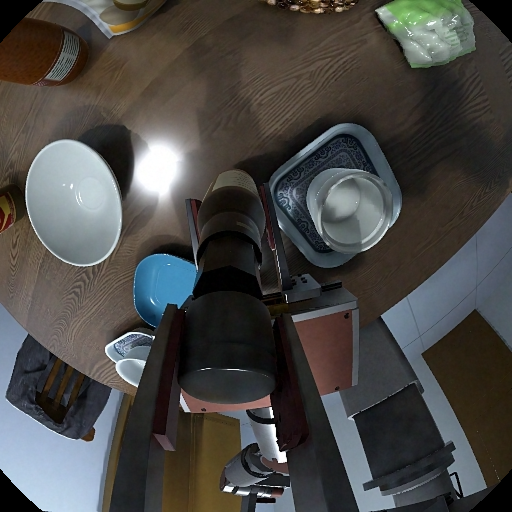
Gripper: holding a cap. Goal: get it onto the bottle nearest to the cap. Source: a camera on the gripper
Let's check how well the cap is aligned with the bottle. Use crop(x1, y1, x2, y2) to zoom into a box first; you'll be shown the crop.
crop(130, 230, 340, 440)
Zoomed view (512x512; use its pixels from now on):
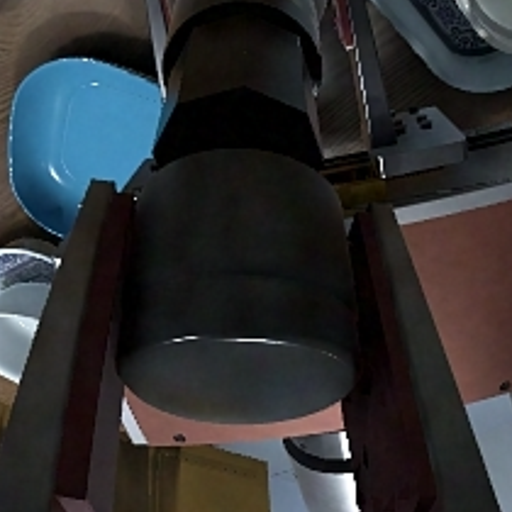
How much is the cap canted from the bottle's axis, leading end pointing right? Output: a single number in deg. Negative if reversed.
0
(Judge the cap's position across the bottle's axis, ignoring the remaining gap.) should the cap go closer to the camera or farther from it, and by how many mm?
closer to the camera, 8.3 mm
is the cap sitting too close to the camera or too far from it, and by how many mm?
too far from the camera, 8.3 mm
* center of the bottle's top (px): (238, 159)
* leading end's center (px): (239, 223)
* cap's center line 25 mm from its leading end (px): (239, 376)
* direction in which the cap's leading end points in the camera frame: [-0.08, -0.57, 0.82]
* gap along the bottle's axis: 0.52 cm
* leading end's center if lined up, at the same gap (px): (237, 182)
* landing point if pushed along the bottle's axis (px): (239, 199)
